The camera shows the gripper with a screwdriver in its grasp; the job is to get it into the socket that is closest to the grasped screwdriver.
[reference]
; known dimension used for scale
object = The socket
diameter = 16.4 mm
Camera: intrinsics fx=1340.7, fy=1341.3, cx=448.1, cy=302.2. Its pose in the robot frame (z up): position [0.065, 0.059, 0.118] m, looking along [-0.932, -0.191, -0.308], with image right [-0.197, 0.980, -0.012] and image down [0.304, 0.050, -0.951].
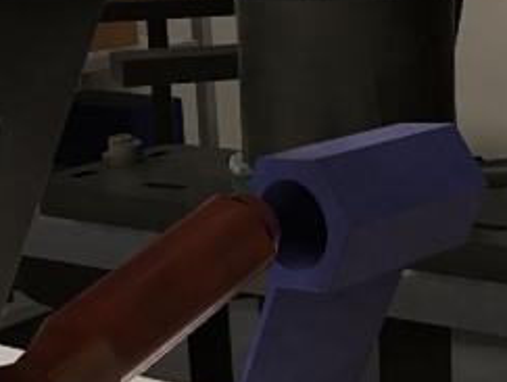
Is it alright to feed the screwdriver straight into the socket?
No. Tilt the screwdriver's tail end 16 deg toward the top of the picture, pivoting on its leading end. Move the screwdriver 2.7 mm toward the bottom of the picture and 3.9 mm to the far side. Then push it straight in.
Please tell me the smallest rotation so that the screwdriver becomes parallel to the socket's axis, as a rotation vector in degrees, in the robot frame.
[-6, -13, -6]
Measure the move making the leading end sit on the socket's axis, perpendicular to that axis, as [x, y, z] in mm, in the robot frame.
[-1.2, -2.5, -3.9]
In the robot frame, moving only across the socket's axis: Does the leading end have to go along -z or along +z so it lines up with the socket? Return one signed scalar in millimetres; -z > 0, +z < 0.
+3.9
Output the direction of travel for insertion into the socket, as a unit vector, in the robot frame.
[-0.90, 0.43, 0.00]
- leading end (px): [258, 218]
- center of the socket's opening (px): [291, 225]
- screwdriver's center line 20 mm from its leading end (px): [182, 278]
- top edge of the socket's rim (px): [277, 179]
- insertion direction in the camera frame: [0.60, -0.25, 0.76]
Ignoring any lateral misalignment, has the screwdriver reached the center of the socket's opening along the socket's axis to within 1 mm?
no
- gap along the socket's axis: 10.6 mm
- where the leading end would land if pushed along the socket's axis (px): [302, 206]
